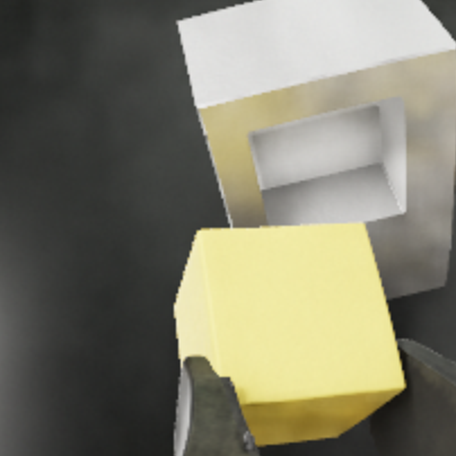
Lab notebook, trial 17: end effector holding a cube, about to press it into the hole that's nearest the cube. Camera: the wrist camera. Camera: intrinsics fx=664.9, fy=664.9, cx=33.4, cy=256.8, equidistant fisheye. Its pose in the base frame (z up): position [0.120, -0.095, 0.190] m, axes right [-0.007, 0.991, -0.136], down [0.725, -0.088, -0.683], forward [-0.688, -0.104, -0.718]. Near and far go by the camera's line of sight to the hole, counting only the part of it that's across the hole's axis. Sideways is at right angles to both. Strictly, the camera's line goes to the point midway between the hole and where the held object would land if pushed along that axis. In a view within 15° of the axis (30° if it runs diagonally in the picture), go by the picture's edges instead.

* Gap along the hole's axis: 25.6 mm
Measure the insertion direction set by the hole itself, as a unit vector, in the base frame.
[-1.00, 0.07, 0.00]
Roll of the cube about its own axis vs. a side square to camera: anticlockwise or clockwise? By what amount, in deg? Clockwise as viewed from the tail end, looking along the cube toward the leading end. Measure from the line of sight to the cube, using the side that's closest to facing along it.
Clockwise, 20°
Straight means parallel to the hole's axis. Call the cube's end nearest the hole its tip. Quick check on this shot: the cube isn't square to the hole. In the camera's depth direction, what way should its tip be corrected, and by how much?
Away from the camera, 15°
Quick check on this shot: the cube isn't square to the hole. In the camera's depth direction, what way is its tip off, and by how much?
Toward the camera, 15°
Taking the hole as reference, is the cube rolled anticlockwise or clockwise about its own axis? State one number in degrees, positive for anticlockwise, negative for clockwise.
-20
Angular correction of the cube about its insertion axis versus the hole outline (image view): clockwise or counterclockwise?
counterclockwise
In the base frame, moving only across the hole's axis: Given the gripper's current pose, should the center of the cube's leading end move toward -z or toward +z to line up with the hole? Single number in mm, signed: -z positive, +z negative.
-2.8
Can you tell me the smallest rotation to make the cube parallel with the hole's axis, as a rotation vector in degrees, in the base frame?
[-1, -15, -4]
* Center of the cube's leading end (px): (263, 266)
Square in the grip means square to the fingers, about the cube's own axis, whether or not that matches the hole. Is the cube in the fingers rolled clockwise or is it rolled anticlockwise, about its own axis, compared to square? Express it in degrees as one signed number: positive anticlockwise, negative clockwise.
1
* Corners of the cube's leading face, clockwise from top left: (196, 227), (366, 220), (313, 296), (172, 305)
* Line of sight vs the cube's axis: 65°
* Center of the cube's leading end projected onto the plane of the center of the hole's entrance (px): (245, 185)
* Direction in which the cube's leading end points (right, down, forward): [-0.03, -0.88, 0.48]
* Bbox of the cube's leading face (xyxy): [172, 220, 366, 305]
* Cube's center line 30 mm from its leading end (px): (288, 404)
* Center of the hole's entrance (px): (334, 174)
